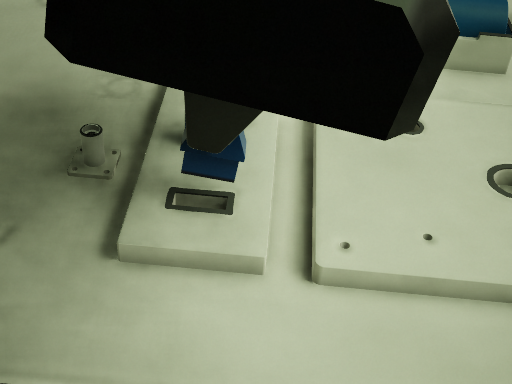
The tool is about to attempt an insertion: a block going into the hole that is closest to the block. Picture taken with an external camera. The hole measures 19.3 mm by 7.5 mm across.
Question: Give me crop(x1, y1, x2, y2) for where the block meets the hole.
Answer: crop(140, 140, 260, 260)
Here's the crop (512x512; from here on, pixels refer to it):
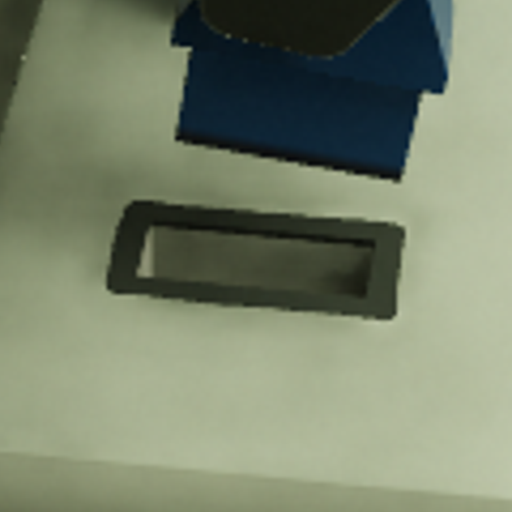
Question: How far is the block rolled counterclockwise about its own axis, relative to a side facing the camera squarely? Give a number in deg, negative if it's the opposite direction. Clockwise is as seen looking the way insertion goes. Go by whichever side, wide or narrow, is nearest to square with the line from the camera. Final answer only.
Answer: 2
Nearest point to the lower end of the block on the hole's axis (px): (258, 120)
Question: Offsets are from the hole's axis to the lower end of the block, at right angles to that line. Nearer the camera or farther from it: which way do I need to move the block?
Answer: Farther from it.
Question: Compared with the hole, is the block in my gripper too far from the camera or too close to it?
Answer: It's too close to the camera.
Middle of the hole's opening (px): (256, 258)
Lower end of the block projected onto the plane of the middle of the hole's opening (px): (288, 274)
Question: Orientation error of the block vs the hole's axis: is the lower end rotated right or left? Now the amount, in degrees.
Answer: Left, 8°
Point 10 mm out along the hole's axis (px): (257, 164)
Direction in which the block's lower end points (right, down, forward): [-0.20, 0.75, 0.63]
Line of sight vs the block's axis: 52°
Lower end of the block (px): (292, 137)
